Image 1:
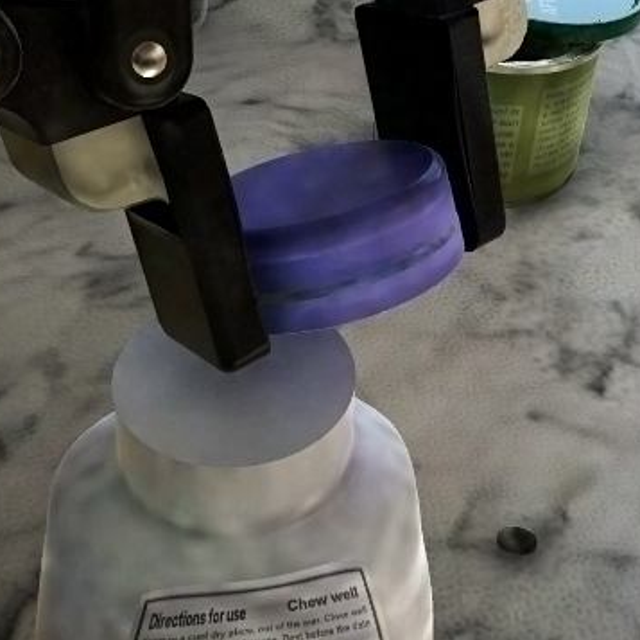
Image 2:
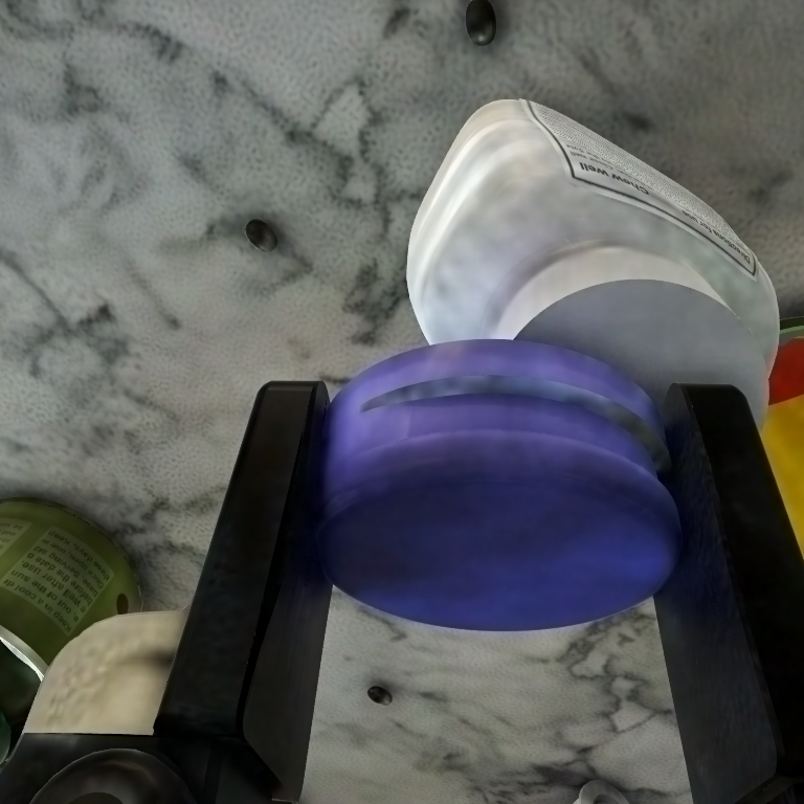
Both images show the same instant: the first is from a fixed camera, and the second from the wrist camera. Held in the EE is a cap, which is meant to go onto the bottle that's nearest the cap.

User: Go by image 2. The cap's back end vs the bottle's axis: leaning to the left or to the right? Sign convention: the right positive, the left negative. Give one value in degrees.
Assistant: -3
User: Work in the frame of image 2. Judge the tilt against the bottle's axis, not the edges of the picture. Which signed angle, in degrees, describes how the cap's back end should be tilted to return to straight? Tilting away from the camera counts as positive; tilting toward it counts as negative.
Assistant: -26°
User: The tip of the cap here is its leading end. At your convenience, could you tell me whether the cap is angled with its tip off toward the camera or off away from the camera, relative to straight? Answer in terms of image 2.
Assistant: Toward
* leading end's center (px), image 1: (337, 273)
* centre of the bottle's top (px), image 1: (236, 373)
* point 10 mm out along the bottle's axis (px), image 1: (236, 325)
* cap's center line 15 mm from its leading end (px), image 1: (312, 182)
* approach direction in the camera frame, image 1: [-0.16, 0.76, 0.62]
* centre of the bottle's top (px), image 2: (624, 411)
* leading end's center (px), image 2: (488, 450)
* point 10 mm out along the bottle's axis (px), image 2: (638, 451)
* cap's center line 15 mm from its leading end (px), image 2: (490, 570)
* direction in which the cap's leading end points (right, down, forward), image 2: [0.07, -0.80, 0.60]
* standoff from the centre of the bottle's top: 12 mm
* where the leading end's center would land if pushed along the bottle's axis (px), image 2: (490, 406)
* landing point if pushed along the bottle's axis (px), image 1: (333, 327)
